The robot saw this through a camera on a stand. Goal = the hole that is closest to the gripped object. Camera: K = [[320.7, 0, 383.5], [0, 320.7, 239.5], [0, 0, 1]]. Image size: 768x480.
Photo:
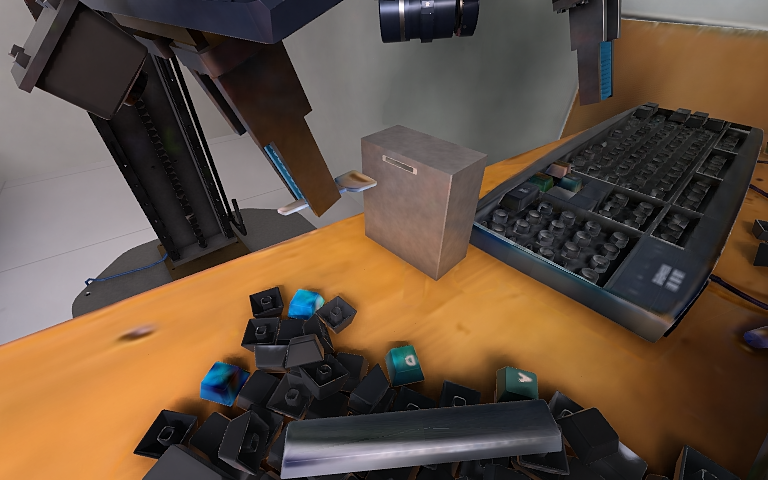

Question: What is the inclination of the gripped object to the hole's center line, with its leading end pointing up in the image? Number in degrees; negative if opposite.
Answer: -1
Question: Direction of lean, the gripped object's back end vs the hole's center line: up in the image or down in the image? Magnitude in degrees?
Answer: up, 1°
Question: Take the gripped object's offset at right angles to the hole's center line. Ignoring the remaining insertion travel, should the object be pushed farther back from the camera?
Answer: No.
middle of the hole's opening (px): (399, 164)
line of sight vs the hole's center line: 48°
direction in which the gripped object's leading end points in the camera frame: [0.69, -0.42, 0.59]
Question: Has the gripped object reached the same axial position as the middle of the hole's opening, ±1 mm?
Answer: no
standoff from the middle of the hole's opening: 18.6 mm
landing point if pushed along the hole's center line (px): (387, 166)
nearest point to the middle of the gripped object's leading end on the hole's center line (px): (377, 174)
